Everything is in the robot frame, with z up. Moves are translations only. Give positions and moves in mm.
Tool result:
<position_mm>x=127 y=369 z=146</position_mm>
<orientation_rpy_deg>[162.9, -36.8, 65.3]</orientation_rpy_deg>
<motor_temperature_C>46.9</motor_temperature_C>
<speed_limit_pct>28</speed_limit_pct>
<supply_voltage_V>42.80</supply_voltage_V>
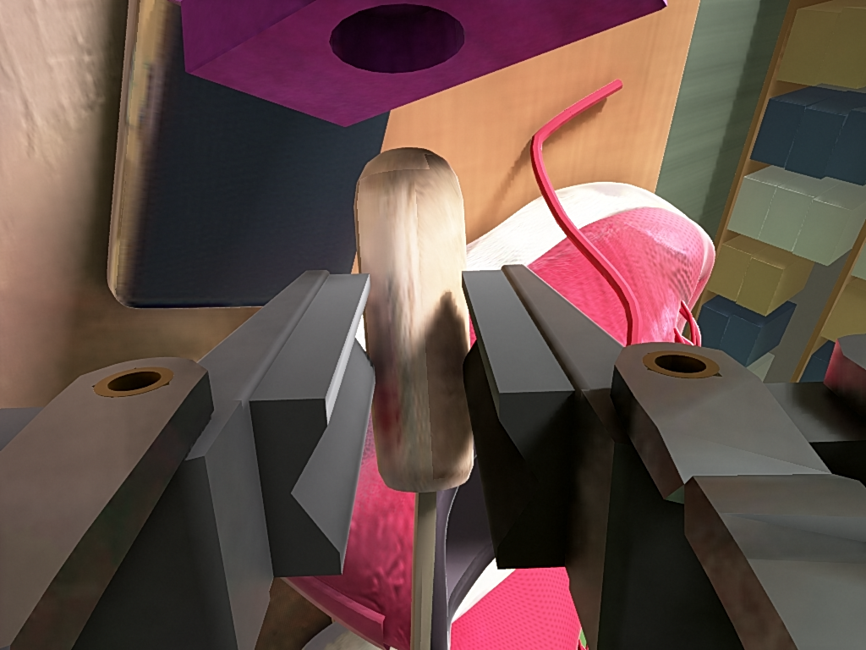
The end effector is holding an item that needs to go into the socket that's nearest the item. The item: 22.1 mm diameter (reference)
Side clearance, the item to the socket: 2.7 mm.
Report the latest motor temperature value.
46.9 C
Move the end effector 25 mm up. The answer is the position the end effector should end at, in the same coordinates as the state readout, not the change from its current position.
x=127 y=369 z=171
